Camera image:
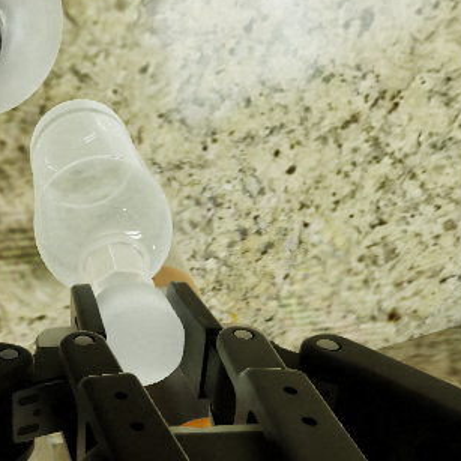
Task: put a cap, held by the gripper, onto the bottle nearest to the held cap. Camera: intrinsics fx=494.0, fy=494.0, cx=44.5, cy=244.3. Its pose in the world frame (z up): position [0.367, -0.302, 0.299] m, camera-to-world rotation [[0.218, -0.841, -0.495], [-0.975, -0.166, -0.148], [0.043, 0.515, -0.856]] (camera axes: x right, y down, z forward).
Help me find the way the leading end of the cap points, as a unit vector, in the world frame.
[-0.21, -0.05, -0.98]
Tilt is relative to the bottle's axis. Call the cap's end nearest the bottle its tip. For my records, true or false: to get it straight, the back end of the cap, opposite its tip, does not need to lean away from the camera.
False
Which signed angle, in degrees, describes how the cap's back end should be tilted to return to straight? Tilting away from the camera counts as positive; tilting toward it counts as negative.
+12°
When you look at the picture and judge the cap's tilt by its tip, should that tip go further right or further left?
The tip should go further right.
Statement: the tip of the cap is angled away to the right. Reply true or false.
false
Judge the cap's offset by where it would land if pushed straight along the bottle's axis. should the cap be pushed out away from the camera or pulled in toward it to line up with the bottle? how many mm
pulled in toward the camera, 1.9 mm
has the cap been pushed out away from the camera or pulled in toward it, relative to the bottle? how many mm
pushed out away from the camera, 1.9 mm
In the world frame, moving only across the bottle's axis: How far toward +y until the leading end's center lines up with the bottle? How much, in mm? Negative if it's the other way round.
0.8
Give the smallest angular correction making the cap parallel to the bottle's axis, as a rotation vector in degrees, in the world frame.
[3, -12, 0]
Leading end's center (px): (128, 319)
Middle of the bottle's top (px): (122, 294)
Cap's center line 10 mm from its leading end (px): (135, 334)
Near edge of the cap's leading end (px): (117, 282)
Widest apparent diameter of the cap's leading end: 86 px
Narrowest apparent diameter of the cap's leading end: 76 px
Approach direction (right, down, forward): [-0.04, -0.51, 0.86]
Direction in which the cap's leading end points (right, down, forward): [-0.04, -0.32, 0.95]
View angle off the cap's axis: 29 deg
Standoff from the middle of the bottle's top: 11.7 mm
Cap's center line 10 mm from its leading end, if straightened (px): (134, 339)
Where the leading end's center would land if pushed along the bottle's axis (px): (122, 298)
